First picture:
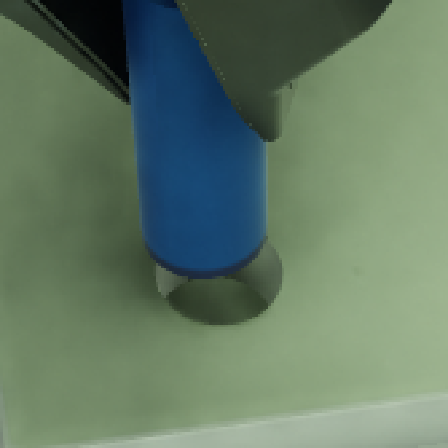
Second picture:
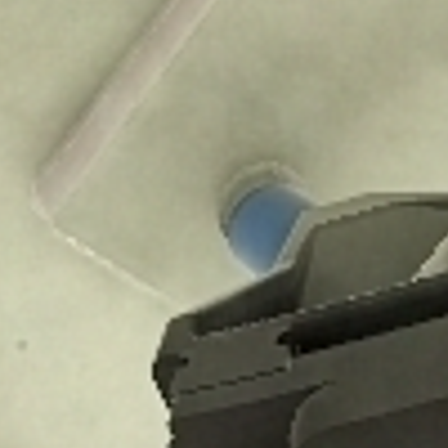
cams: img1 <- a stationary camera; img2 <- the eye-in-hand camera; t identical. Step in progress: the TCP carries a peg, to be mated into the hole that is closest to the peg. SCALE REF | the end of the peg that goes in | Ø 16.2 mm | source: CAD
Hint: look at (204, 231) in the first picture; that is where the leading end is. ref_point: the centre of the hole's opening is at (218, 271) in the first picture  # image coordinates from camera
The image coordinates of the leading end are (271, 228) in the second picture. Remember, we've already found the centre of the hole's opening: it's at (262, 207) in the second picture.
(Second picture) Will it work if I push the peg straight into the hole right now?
No. Tilt the peg's tail end 5° toward the bottom of the picture, pivoting on its leading end. Move the peg 2.9 mm to the right and 0.5 mm toward the bottom of the picture. Then push it straight in.
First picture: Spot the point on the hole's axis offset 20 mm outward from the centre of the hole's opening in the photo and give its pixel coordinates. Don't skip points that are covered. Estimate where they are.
(224, 180)
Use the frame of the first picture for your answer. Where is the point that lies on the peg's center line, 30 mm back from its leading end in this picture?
(195, 72)
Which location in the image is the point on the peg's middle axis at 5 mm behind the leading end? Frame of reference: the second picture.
(282, 236)
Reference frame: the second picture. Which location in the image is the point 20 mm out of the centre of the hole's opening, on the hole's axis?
(306, 245)
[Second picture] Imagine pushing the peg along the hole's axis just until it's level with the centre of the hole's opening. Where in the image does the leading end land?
(247, 207)
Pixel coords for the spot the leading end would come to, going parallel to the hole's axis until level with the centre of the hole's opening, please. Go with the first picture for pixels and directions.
(201, 282)
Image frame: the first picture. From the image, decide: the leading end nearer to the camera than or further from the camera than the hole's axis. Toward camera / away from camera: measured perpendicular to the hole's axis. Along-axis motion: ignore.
Nearer
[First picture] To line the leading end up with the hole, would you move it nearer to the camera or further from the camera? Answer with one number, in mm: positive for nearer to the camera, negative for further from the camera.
-2.0
